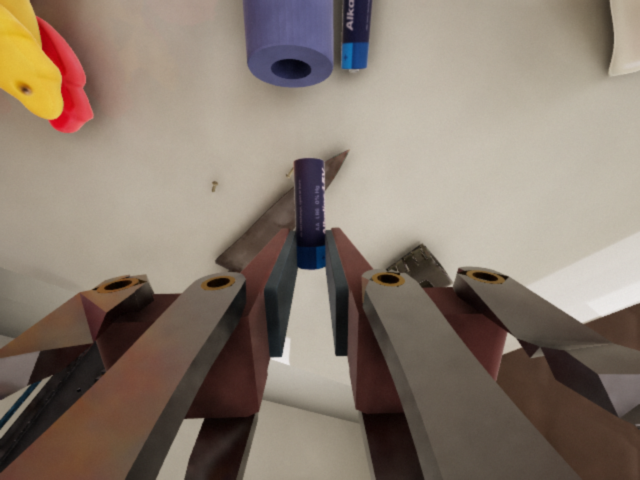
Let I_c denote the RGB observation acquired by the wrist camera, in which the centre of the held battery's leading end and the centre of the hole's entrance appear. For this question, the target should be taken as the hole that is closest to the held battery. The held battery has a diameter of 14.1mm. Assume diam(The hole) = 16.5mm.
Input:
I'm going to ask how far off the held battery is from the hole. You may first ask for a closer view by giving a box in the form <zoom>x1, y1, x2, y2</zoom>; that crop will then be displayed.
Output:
<zoom>150, 50, 460, 360</zoom>
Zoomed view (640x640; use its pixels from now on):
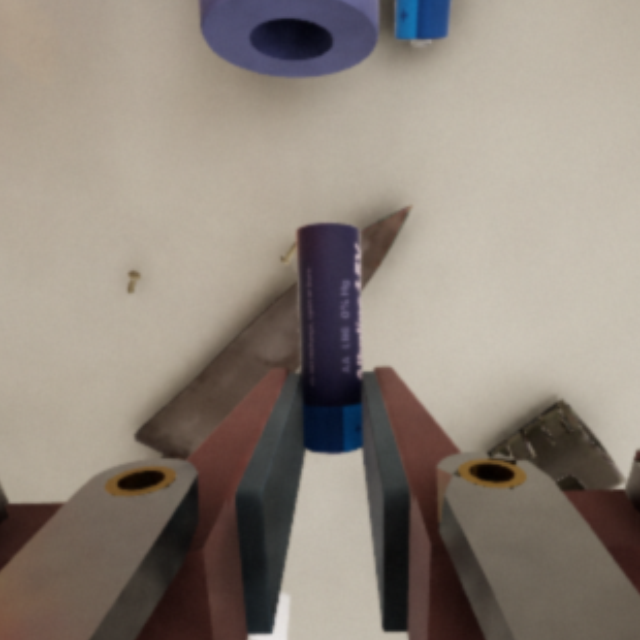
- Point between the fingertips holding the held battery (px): [332, 414]
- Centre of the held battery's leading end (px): [327, 229]
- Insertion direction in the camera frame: [-0.02, -0.98, -0.22]
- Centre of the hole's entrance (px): [291, 41]
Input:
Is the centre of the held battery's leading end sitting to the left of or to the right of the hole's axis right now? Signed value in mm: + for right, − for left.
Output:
6
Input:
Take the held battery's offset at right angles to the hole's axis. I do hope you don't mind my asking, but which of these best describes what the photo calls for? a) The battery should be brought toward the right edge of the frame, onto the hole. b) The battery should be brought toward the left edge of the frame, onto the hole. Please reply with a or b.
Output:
b
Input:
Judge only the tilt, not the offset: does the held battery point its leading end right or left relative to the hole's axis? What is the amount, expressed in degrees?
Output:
0°
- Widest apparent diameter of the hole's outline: 84 px
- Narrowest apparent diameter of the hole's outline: 42 px
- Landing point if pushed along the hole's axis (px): [323, 45]
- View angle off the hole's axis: 66°
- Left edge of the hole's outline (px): [249, 40]
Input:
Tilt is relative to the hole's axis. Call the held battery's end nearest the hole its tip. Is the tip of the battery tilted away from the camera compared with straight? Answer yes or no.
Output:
yes
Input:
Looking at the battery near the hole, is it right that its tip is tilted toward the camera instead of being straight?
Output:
No
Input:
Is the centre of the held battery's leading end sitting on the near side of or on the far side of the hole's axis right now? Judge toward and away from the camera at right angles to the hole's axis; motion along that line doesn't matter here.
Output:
Far side
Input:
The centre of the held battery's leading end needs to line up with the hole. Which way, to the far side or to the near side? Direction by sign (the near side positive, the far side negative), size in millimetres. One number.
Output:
1
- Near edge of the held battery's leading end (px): [328, 221]
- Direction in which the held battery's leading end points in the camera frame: [-0.02, -0.99, -0.13]
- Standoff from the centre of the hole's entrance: 35 mm
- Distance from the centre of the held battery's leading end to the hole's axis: 6 mm
